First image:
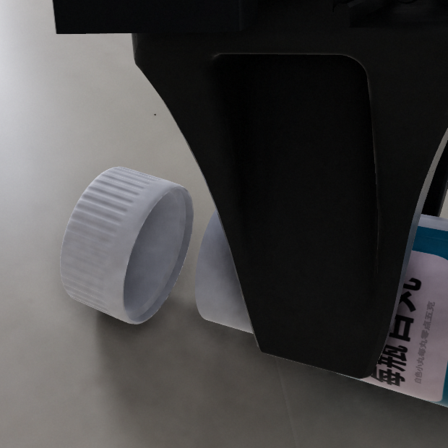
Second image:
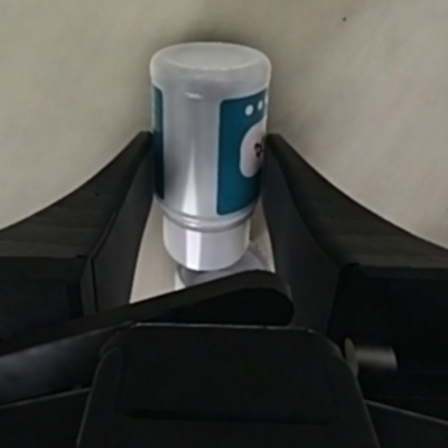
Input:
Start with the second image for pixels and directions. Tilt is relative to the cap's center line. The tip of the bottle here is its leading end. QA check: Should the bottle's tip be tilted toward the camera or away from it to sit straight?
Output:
The tip should be tilted 7° toward the camera.

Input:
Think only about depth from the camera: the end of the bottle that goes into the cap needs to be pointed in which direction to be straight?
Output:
Toward the camera

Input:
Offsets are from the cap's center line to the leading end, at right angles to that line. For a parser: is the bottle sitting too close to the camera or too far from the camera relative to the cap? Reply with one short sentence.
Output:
It is too close to the camera.

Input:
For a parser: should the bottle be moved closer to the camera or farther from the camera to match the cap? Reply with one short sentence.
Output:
It should be moved farther from the camera.

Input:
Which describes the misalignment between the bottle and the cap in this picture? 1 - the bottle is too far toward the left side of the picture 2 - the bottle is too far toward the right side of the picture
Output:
1

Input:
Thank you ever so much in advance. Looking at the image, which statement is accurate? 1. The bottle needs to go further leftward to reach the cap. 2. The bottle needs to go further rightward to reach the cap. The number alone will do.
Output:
2
